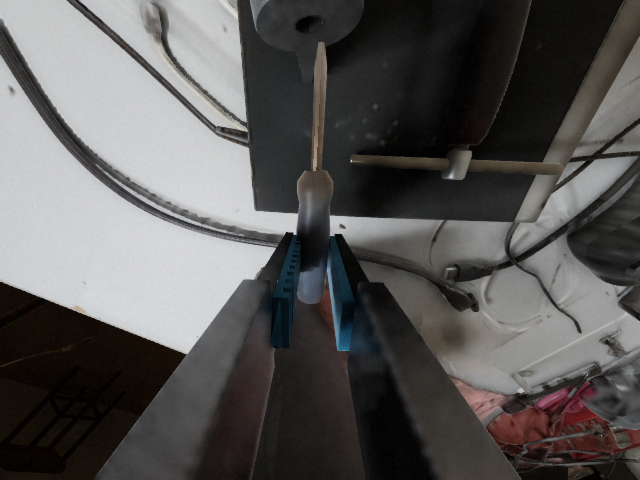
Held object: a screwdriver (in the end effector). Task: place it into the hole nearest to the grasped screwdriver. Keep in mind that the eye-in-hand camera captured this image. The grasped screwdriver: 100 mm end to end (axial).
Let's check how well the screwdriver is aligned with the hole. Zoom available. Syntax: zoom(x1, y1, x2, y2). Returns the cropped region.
zoom(240, 0, 410, 170)
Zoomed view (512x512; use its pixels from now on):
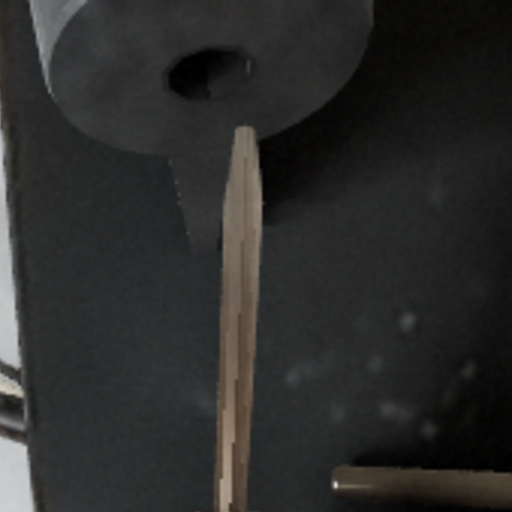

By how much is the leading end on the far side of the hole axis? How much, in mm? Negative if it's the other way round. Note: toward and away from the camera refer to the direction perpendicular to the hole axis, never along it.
1.7

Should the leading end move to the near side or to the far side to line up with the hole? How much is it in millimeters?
1.7 mm to the near side

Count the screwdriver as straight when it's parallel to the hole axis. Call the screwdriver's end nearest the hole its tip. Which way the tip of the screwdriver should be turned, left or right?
It should be turned to the left.

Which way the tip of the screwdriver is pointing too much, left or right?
It points too much to the right.

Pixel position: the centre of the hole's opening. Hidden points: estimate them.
(208, 75)

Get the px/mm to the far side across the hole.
6.5

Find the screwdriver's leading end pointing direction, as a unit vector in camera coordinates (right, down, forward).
[0.05, -0.89, -0.45]

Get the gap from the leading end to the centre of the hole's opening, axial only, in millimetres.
3.2

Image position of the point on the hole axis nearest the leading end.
(213, 121)

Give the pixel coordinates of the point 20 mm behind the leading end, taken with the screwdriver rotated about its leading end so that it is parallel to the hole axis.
(268, 361)

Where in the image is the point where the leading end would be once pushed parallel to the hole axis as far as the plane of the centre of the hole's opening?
(242, 79)

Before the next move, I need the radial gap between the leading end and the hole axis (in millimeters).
3.5
